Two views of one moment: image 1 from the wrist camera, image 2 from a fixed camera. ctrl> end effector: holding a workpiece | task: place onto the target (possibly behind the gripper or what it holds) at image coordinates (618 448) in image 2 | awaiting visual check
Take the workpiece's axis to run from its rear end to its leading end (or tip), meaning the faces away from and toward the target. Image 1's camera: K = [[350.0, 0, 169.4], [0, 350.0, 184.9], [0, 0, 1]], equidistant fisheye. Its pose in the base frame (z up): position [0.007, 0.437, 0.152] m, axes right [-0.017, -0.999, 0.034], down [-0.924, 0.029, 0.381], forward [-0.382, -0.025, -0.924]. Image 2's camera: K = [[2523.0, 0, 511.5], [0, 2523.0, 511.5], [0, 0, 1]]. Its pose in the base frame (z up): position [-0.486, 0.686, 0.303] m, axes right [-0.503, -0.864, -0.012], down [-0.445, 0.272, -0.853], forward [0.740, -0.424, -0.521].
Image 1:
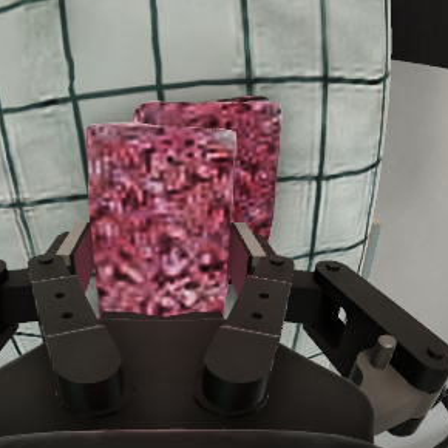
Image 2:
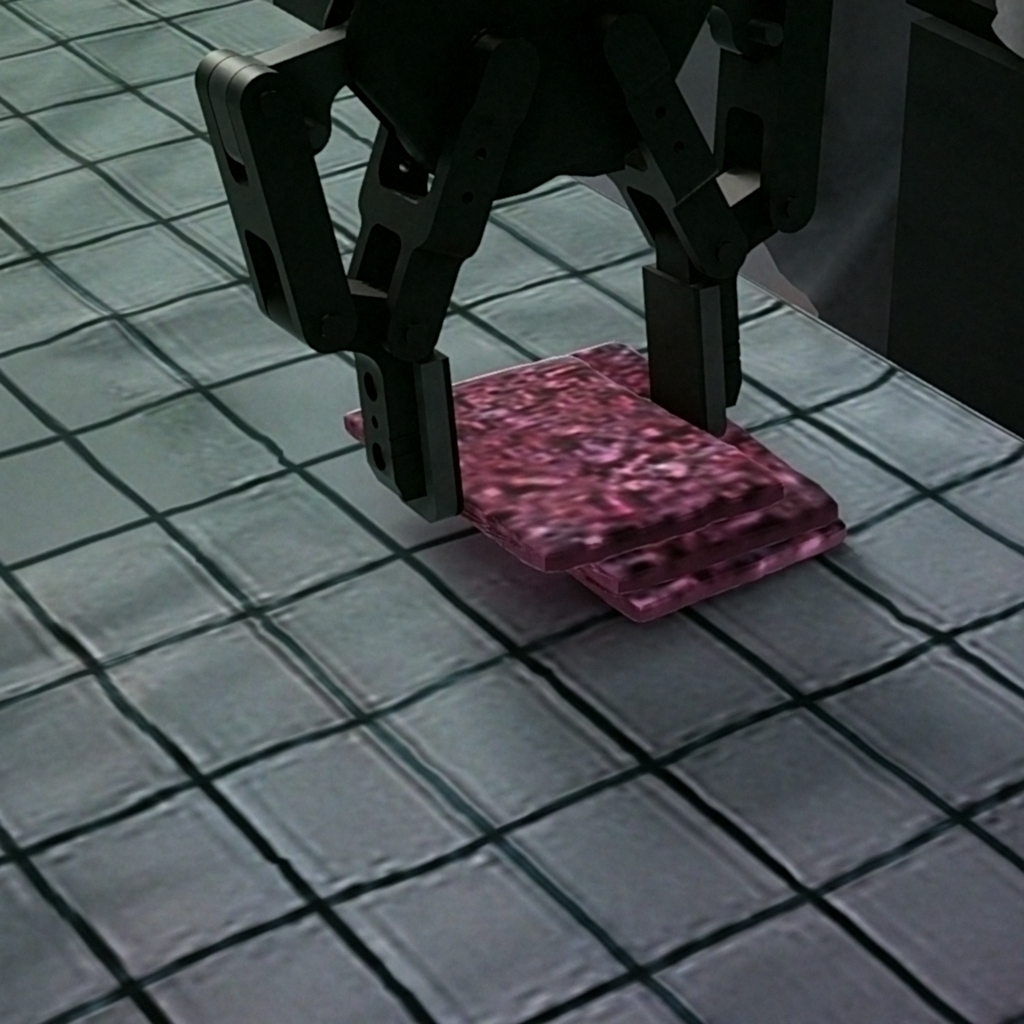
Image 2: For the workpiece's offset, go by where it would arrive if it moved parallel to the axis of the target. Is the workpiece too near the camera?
Yes

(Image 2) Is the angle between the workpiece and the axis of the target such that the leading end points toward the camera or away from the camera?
toward

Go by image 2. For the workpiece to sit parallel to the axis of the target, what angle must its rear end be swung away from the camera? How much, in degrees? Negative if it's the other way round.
-6.7

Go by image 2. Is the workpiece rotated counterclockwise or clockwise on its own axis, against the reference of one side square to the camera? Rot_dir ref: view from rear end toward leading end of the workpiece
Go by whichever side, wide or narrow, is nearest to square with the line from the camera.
counterclockwise

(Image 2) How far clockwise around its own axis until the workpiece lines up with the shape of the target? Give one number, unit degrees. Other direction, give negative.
-1.6

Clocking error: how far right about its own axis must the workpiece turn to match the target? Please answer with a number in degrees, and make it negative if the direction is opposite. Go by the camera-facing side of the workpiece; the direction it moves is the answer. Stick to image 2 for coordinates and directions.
1.6

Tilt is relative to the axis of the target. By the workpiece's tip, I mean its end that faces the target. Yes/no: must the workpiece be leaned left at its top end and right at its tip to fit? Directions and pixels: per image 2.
no

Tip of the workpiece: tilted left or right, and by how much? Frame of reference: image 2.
Right by 4.4°

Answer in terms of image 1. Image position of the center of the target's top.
(210, 206)

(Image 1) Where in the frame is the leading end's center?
(160, 236)

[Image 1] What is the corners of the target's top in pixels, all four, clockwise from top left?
(137, 103), (284, 102), (264, 283), (147, 289)

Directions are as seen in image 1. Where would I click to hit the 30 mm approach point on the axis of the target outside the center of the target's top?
(221, 240)

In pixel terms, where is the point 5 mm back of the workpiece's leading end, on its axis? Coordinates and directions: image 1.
(160, 241)

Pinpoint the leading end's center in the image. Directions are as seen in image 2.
(556, 465)

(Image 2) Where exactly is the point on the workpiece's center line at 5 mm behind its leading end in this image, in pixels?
(554, 445)

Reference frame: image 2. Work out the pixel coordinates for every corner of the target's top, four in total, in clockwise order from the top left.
(405, 398), (621, 336), (847, 502), (614, 580)

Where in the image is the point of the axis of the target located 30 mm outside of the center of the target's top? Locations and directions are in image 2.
(619, 332)

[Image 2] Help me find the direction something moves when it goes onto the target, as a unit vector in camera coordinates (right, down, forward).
[0.01, 0.85, 0.52]

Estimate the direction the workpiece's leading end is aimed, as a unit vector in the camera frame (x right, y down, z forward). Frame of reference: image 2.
[0.09, 0.91, 0.42]

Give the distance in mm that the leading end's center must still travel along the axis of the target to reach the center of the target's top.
7.5 mm

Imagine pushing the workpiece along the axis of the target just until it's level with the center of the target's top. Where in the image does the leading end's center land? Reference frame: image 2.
(556, 495)

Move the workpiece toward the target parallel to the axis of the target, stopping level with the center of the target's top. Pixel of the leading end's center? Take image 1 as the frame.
(160, 228)
